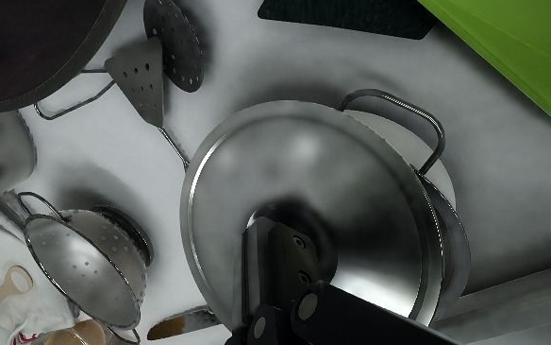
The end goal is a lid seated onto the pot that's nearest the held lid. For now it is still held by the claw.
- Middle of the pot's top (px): (329, 245)
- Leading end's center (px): (291, 242)
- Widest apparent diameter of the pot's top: 265 px
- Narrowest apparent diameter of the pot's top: 183 px
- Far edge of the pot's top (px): (295, 312)
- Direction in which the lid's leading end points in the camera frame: [0.52, -0.16, 0.84]
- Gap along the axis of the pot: 17.9 mm
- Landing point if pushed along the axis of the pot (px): (306, 211)
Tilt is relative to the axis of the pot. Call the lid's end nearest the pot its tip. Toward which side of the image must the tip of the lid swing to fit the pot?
Left
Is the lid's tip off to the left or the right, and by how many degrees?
The right, 12°
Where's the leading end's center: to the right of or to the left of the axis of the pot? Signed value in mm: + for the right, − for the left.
-13.2
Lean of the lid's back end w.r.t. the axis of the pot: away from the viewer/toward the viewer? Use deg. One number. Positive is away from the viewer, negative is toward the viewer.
-17
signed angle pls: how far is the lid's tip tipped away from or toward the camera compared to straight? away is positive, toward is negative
+17°
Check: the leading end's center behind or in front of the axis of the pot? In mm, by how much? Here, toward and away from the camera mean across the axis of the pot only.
In front, 11.4 mm
